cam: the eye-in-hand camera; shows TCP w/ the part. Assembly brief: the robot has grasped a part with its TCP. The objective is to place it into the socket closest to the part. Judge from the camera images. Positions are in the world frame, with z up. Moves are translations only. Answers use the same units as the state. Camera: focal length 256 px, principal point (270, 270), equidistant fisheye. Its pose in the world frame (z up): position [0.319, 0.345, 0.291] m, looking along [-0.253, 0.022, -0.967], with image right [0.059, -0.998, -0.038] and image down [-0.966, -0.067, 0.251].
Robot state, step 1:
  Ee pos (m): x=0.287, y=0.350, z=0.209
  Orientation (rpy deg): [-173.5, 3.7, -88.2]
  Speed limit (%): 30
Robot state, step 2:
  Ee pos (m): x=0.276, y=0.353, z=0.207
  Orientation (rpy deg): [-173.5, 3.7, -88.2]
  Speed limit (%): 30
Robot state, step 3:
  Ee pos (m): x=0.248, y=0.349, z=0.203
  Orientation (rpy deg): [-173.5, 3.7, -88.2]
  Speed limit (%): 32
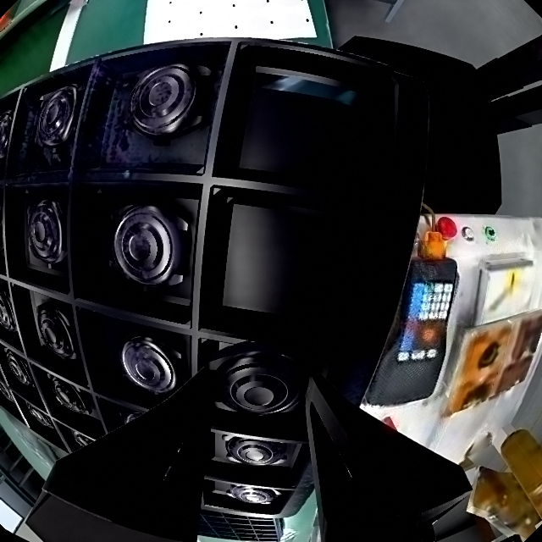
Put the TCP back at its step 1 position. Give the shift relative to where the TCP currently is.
x=0.039, y=0.001, z=0.006

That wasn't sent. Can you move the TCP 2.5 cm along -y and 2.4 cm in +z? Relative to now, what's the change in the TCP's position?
x=0.000, y=-0.025, z=0.024

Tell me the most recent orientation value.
[-173.5, 3.7, -88.2]
